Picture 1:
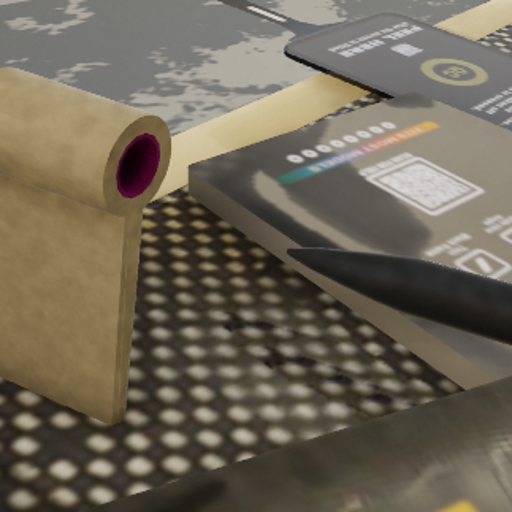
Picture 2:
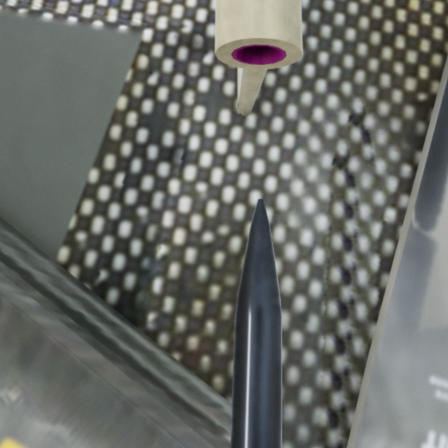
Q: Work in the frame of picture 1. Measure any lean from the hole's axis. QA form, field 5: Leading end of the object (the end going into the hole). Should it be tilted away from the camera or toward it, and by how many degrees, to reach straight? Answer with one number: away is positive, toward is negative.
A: -5°
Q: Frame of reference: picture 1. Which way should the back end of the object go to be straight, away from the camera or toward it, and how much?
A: Away from the camera, 5 degrees.
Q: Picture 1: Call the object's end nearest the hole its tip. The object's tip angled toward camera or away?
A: away
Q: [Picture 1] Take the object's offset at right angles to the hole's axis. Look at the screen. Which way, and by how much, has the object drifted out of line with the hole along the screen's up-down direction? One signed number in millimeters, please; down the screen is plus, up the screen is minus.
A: +5 mm
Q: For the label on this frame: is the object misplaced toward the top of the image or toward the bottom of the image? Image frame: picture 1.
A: Bottom
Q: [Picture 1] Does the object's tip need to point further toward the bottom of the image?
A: No
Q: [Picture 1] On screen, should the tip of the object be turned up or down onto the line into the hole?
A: up
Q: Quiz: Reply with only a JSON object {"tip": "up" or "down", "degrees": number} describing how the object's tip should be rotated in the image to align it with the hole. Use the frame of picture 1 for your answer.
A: {"tip": "up", "degrees": 4}
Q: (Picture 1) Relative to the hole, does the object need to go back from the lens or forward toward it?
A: Forward toward the lens, 4 mm.
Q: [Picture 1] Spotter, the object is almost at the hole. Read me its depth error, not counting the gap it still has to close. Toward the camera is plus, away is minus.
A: -4 mm
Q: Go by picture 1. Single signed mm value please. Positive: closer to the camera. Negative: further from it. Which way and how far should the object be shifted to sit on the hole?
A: 4
